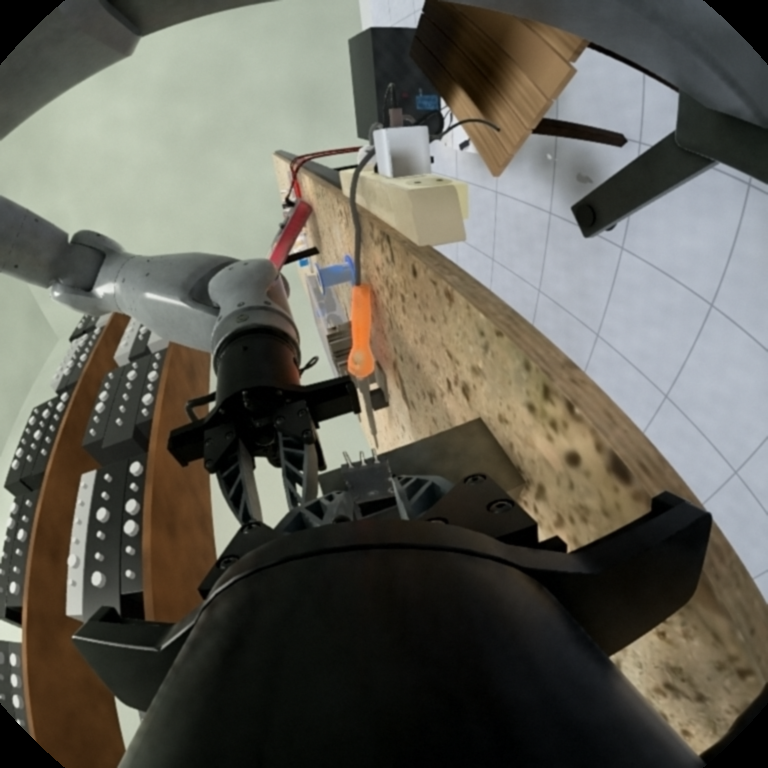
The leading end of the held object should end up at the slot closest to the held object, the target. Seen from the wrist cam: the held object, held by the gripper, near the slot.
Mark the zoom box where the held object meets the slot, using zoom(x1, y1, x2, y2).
zoom(320, 440, 420, 540)
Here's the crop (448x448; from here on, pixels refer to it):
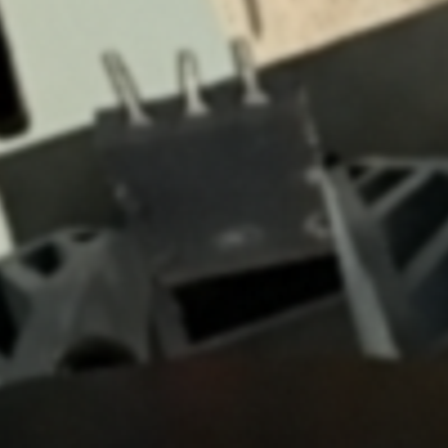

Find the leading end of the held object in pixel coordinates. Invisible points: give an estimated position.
(247, 249)

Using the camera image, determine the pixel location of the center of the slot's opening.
(273, 283)

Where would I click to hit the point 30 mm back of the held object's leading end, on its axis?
(186, 79)

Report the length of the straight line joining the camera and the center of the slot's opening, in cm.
17.2 cm

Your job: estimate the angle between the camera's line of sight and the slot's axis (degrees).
26 degrees

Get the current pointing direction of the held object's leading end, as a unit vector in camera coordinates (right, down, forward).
[0.17, 0.75, 0.64]

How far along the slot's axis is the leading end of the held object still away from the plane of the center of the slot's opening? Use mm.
9.2 mm

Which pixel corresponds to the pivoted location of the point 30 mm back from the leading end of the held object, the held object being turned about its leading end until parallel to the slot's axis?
(211, 98)

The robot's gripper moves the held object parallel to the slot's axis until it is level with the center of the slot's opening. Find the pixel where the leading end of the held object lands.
(257, 286)

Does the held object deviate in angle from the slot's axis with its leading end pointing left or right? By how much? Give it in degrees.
Right, 3 degrees

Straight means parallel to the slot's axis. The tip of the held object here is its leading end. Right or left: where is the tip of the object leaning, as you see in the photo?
right

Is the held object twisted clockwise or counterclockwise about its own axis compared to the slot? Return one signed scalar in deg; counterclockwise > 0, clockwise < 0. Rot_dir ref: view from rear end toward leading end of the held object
-12

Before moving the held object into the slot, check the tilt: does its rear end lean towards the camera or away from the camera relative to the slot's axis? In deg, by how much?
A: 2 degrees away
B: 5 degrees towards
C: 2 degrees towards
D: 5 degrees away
D

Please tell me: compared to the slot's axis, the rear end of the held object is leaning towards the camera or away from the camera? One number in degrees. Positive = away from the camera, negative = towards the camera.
5

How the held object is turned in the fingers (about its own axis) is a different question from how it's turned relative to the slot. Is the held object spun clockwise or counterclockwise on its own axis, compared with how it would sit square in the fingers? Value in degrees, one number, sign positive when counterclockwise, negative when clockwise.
-2
